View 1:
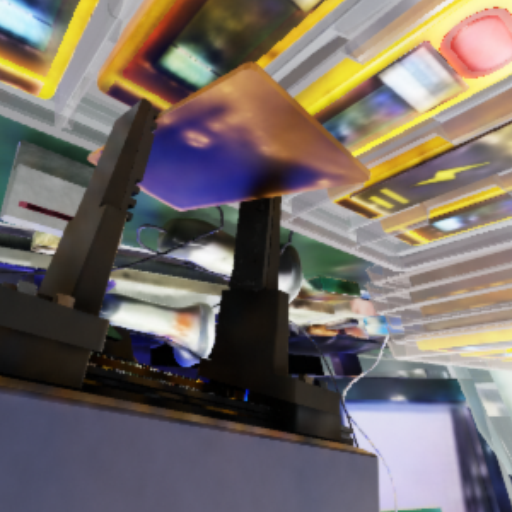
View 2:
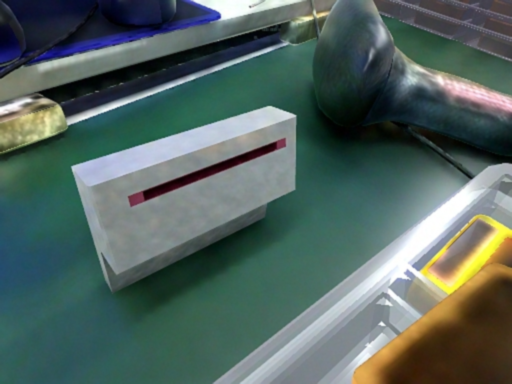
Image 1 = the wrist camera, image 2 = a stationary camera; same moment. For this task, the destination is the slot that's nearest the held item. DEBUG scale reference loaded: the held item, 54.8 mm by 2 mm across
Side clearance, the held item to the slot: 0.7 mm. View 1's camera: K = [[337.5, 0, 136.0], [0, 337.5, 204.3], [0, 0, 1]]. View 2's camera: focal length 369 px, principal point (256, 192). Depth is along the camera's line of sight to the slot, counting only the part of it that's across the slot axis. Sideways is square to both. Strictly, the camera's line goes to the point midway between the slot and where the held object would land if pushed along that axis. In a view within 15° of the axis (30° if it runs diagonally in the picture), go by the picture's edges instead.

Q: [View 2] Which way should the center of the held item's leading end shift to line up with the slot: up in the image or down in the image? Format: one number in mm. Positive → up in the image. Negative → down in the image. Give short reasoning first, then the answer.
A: Leading end at (433, 310), slot at (217, 168)
Gap along the axis ≈ 82.5 mm
Pushed straight in, it lands at (217, 170)
Its miss has a component of 2.0 px down in the image
Scale that way ≈ 2.78 px/mm
Offset = 2.0 / 2.78 = 0.7 mm
Final answer: +0.7

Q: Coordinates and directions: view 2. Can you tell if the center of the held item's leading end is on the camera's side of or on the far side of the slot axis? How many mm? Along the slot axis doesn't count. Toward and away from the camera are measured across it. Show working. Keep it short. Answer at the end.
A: View 2: leading end at (433, 310), slot at (217, 168)
View 1: leading end at (136, 185), slot at (68, 218)
Let g be the gap along the axis, d the offset away from view 2's camera, and s the offset downward in view 2
s ≈ 0.7 mm
In view 2 it looks 53.2 mm out along the axis: 0.64 g + 0.77 d = 53.2
In view 1 it looks -0.5 mm across the axis (down is positive): -1.0 d - 0.06 s = -0.5
Solving: g = 82.6 mm, d = 0.5 mm
Final answer: Far side, 0.5 mm

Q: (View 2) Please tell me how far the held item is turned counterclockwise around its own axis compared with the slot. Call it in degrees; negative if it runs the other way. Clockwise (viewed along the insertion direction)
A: -7

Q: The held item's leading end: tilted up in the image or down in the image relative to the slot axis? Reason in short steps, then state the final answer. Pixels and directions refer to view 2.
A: Leading end at (433, 310)
10 mm back along its center line: (485, 339)
If it were straight, that would be at (484, 342)
The difference has a component of 3.5 px up in the image
At about 5.33 px/mm, that's 3.5 / 5.33 = 0.7 mm
Its back end leans asin(0.7 / 10) = 4° that way, so its leading end points down in the image
Final answer: Down

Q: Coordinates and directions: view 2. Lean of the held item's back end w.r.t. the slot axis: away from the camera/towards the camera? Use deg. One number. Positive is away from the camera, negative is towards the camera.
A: -4

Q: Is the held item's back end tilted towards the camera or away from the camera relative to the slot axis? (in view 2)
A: Towards
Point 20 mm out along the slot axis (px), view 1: (80, 212)
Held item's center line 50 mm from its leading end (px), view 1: (214, 161)
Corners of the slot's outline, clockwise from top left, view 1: (27, 202), (105, 227), (104, 232), (26, 208)
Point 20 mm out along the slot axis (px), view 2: (251, 189)
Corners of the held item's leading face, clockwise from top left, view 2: (348, 374), (492, 260), (490, 267), (347, 383)
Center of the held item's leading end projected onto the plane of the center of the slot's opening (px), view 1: (68, 217)

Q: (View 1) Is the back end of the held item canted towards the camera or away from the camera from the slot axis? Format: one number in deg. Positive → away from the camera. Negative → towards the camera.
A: -4

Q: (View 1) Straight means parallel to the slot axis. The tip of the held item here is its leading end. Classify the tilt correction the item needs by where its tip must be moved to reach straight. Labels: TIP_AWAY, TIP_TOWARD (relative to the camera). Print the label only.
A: TIP_TOWARD

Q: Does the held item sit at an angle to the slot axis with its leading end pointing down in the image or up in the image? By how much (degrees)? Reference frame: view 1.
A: Up, 4 degrees

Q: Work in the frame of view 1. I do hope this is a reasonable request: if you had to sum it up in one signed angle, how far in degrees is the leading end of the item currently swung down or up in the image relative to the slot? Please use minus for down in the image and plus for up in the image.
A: +4°
